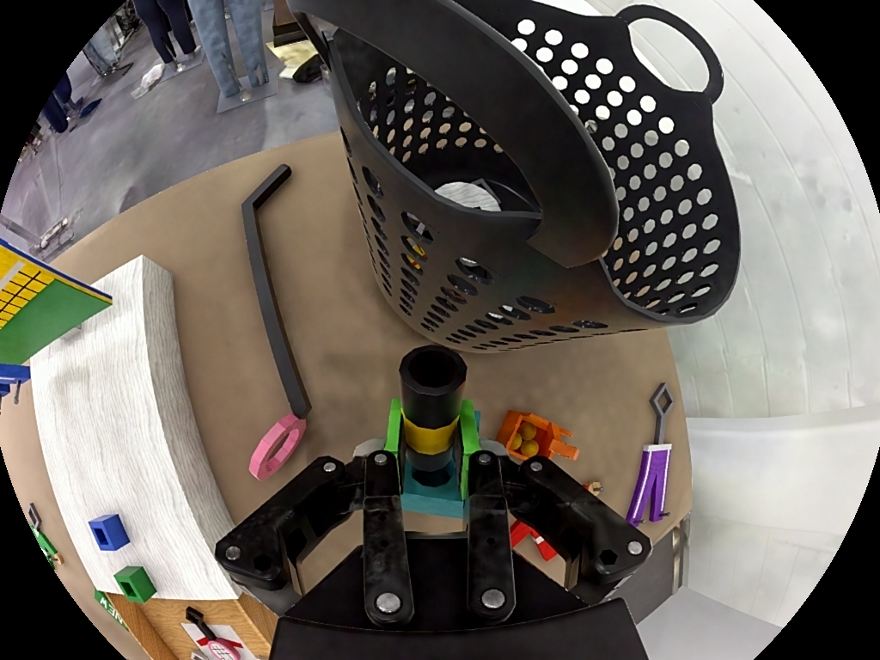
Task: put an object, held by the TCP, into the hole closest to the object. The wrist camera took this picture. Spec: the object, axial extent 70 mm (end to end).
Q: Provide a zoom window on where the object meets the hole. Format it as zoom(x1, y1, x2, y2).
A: zoom(340, 320, 550, 530)
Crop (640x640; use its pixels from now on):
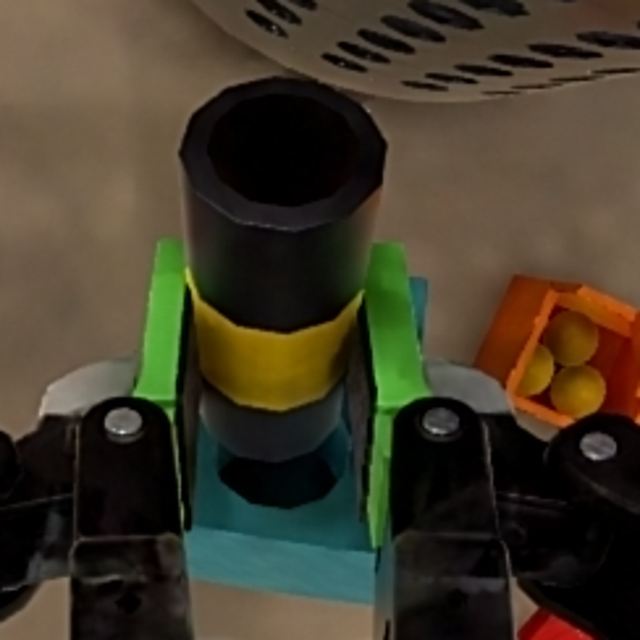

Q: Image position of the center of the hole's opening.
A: (280, 444)

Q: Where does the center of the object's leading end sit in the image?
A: (269, 398)

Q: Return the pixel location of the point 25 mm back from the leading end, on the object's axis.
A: (273, 329)

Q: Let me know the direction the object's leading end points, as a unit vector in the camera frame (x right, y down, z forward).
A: [-0.05, 0.75, 0.66]

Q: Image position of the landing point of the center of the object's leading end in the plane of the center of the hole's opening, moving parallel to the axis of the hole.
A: (268, 426)

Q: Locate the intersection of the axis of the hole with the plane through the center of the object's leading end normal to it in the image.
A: (282, 417)

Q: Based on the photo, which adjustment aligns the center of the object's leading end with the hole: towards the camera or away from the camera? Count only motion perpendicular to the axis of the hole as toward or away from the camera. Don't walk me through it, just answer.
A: Towards

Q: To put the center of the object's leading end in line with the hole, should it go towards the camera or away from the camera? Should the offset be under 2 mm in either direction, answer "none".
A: Towards
